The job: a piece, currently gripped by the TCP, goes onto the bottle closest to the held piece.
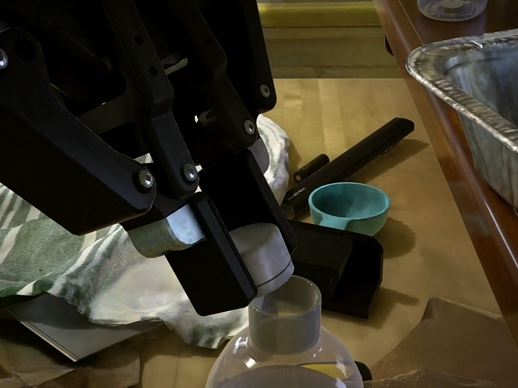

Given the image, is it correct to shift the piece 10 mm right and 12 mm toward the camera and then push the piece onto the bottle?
Not yet. That move goes the wrong way. Swing the piece's tail end 19° right and 11° toward the camera, pivoting on its leading end. Shift the piece 10 mm right and 12 mm away from the camera. Then guide it straight on.
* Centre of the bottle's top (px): (284, 295)
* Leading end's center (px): (256, 281)
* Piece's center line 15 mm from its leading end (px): (240, 240)
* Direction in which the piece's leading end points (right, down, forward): [0.34, 0.90, 0.28]
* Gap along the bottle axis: 15 mm
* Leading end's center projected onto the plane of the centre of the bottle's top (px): (257, 317)
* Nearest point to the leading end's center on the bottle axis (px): (285, 260)
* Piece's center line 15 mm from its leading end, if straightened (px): (255, 242)
